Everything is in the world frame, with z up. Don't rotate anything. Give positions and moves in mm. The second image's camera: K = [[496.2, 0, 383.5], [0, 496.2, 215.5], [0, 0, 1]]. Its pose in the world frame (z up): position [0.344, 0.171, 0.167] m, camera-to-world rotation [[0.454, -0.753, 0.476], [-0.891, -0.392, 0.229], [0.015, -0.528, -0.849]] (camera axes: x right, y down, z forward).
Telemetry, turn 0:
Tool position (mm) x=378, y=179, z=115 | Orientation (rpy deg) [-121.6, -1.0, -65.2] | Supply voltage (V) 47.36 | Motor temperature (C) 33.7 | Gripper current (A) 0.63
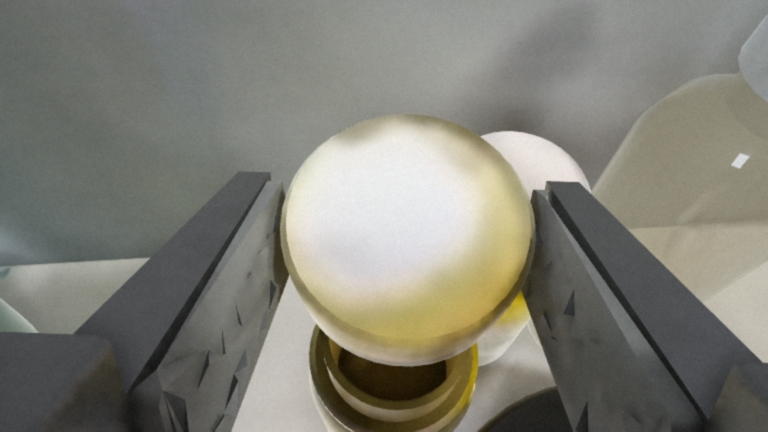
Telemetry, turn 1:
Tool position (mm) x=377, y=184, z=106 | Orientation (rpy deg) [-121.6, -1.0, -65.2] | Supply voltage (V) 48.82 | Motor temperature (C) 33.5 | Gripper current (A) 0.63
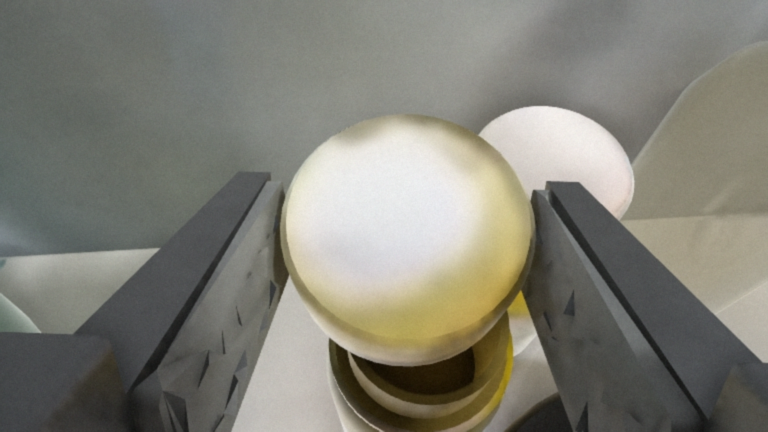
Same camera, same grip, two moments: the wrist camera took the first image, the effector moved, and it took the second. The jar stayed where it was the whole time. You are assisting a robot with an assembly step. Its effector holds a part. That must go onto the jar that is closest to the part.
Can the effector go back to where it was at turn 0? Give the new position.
x=378, y=179, z=115

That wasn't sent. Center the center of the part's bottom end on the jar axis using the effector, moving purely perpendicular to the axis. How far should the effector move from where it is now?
x=-3, y=-6, z=0
